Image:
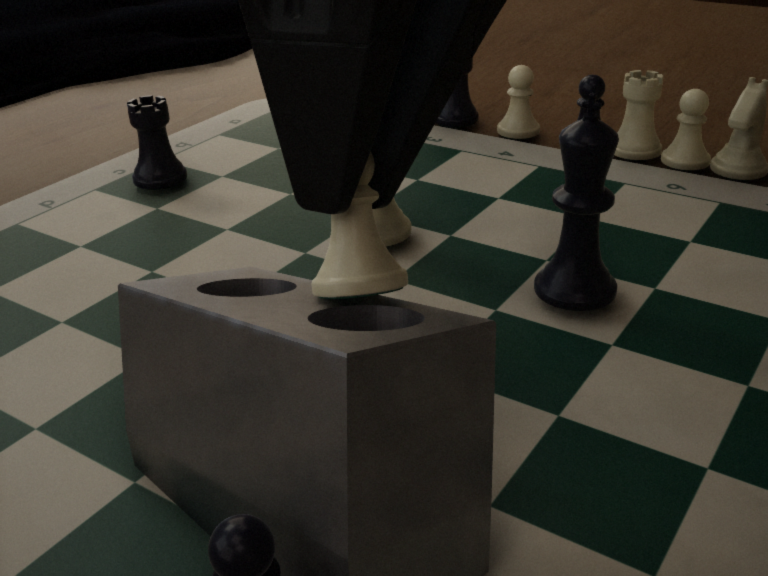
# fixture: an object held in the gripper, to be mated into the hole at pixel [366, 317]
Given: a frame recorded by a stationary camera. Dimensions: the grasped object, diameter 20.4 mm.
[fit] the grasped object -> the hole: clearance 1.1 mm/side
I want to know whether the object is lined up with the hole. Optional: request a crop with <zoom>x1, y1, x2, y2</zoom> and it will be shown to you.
<zoom>260, 160, 470, 370</zoom>
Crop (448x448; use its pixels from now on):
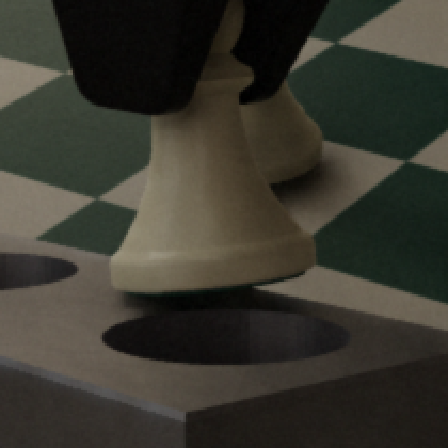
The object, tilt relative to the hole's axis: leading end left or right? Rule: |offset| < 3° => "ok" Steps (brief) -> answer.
Leading end at [215, 281]
10 mm back along its center line: [204, 181]
If it were straight, that would be at [215, 181]
The difference has a component of 11.1 px left
At about 10.13 px/mm, that's 11.1 / 10.13 = 1.1 mm
Its tail end leans asin(1.1 / 10) = 6° that way, so its leading end points right
Answer: Right
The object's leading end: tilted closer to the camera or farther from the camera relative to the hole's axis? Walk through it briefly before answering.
If it were straight, the object would be seen about 79° from end-on
It's seen about 83° from end-on
Its tail end leans 83 - 79 = 4° farther from the camera, so its leading end points closer to the camera
Answer: Closer
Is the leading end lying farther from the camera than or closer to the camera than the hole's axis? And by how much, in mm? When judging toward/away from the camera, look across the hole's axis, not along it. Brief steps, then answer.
Leading end at [215, 281], hole at [226, 335]
Gap along the axis ≈ 1.7 mm
Pushed straight in, it lands at [215, 298]
Its miss has a component of 37.3 px farther from the camera
Scale that way ≈ 2.21 px/mm
Offset = 37.3 / 2.21 = 16.9 mm
Answer: 16.9 mm farther
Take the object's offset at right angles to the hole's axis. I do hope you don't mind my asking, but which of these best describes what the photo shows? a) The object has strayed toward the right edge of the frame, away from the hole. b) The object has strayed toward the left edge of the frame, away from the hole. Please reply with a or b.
b
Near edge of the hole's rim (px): [227, 365]
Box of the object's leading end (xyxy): [113, 265, 317, 298]
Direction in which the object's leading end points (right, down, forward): [0.11, 0.99, 0.11]
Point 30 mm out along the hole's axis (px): [226, 1]
